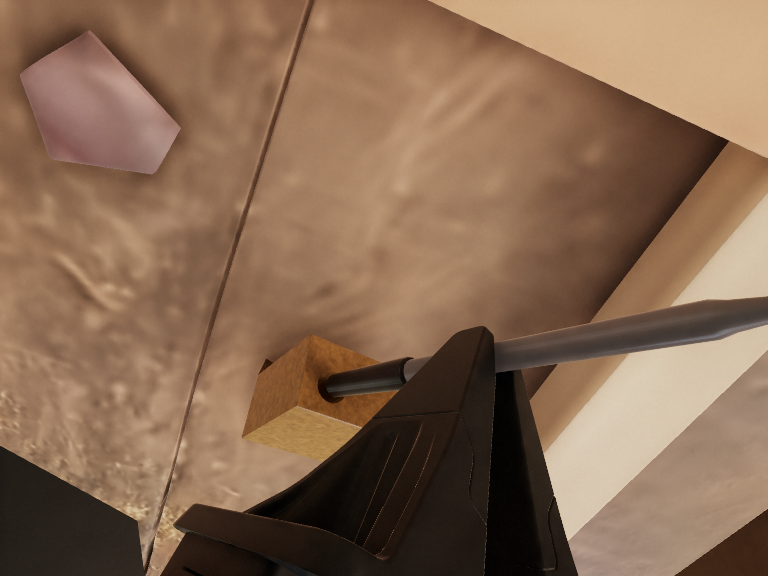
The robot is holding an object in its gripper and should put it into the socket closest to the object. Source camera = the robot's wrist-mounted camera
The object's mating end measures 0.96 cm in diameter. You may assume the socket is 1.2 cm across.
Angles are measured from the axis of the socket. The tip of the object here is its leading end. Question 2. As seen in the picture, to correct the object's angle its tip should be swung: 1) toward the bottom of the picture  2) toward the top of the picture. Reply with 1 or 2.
1
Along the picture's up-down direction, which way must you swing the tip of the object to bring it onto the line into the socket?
Downward
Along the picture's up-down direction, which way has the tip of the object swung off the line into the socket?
Upward
